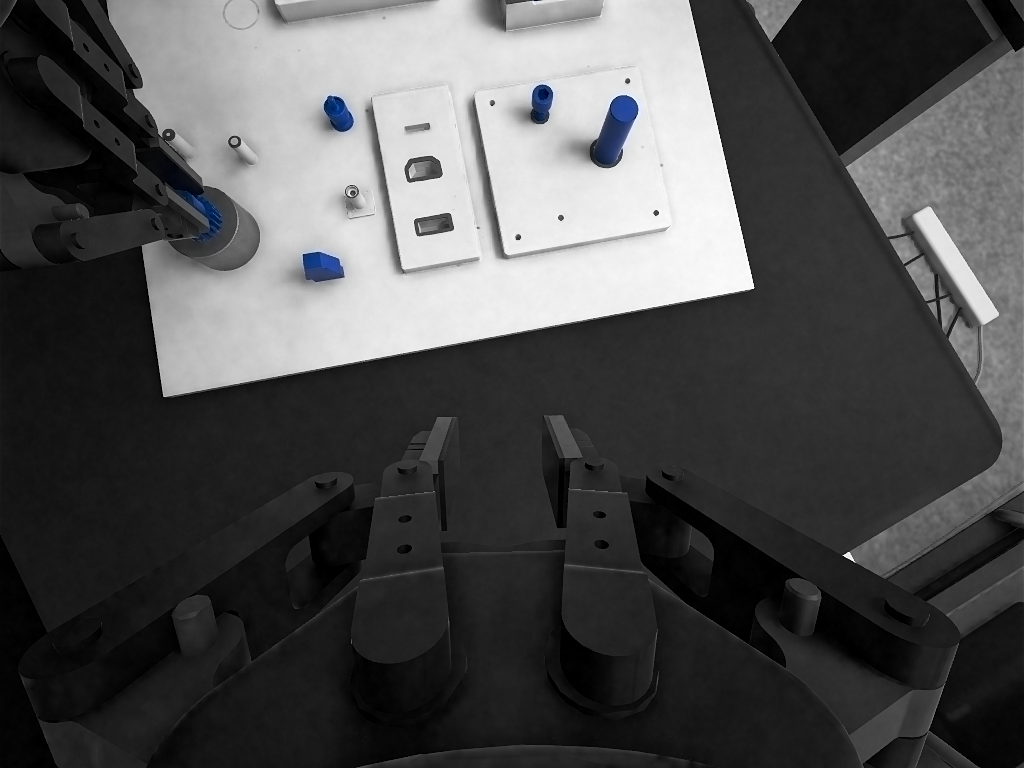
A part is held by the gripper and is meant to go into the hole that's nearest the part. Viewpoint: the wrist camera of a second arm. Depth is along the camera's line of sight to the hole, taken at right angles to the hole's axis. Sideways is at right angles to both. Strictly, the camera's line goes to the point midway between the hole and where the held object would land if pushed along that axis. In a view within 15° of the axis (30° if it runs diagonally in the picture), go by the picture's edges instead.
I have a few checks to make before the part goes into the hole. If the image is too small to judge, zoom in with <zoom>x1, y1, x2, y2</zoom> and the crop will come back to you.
<zoom>150, 170, 290, 310</zoom>
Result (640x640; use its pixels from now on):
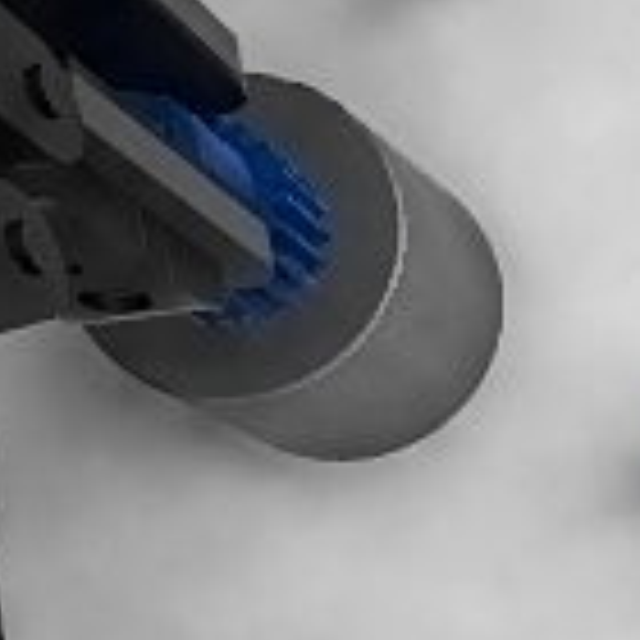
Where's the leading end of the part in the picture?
x=233, y=239
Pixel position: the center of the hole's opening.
x=229, y=234
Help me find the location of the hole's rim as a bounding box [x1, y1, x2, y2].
[134, 144, 323, 324]
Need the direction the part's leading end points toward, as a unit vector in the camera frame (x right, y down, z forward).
[-0.13, 0.09, 0.99]
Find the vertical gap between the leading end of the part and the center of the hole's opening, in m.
0.0131 m
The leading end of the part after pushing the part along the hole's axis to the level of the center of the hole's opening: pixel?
x=302, y=283
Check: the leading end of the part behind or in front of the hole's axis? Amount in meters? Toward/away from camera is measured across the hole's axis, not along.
in front, 0.0114 m
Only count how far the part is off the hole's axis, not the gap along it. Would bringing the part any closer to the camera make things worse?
Yes
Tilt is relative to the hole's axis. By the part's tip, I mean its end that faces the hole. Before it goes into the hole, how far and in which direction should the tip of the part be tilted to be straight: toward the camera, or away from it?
4.2° toward the camera
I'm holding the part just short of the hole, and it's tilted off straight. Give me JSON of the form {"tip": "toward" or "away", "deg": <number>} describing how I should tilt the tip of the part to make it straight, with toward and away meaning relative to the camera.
{"tip": "toward", "deg": 4.2}
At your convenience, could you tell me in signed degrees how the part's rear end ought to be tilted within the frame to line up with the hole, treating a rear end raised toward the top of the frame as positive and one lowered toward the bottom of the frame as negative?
-4.6°
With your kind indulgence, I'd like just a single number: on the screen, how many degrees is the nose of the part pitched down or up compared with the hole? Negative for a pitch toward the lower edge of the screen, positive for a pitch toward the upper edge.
-4.6°
